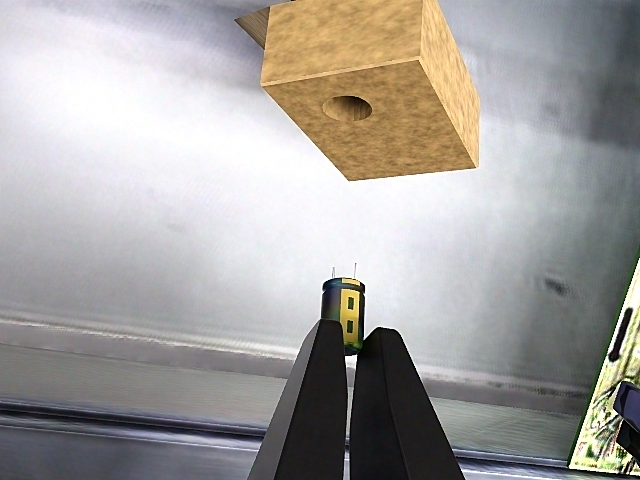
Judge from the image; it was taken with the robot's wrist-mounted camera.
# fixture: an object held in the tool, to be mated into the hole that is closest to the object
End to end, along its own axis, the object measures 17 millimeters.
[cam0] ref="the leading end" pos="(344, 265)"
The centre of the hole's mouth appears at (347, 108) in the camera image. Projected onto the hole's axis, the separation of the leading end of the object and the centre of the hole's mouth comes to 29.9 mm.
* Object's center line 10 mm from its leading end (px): (342, 313)
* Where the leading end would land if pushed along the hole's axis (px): (355, 129)

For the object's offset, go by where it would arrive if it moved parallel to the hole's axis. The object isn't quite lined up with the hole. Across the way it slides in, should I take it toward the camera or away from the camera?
toward

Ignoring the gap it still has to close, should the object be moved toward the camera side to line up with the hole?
Yes

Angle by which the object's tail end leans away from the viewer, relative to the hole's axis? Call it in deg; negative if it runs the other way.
-6

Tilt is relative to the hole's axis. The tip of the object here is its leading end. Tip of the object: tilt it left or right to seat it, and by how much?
Right by 2°
